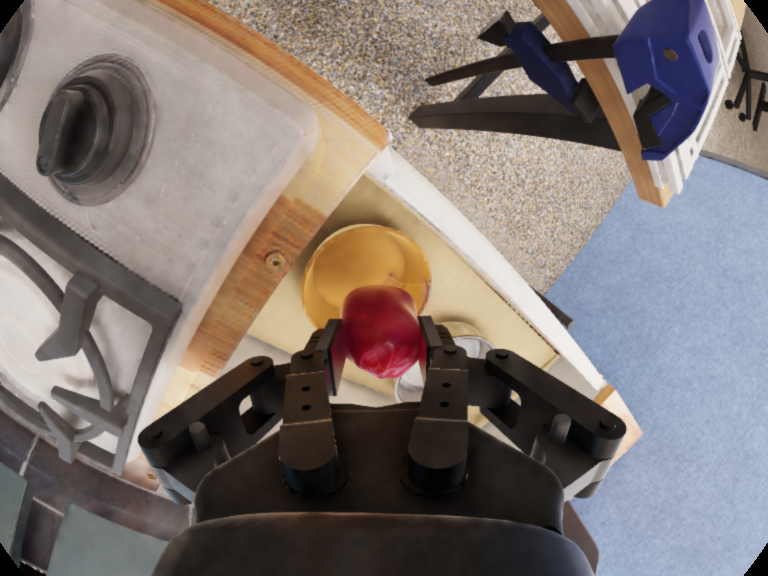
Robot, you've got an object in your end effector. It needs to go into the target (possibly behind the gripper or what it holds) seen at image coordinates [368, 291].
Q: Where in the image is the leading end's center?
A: (377,315)
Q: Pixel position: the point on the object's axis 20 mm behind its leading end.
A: (382,337)
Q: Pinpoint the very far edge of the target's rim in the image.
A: (388,336)
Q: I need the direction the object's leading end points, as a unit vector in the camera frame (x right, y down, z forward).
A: [-0.15, -0.46, 0.88]
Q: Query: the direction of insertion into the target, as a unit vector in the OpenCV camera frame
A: [-0.25, -0.46, 0.85]
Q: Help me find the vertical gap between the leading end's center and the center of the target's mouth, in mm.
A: 26
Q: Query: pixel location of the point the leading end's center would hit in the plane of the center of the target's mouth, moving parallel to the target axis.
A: (367,293)
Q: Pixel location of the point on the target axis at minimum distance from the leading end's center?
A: (378,313)
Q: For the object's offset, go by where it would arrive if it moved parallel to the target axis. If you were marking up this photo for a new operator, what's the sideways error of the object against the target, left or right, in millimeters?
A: Left, 1 mm
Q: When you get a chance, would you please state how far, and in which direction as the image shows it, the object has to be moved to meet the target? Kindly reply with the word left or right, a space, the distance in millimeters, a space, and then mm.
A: right 1 mm
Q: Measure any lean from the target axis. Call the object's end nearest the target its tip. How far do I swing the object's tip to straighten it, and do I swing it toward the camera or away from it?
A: 3°, toward the camera
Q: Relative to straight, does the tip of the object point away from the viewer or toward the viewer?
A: away
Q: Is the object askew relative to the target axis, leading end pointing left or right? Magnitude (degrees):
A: 6 deg right
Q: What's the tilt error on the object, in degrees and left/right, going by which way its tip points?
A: 6° right
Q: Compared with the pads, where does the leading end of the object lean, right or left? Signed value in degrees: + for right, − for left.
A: -8
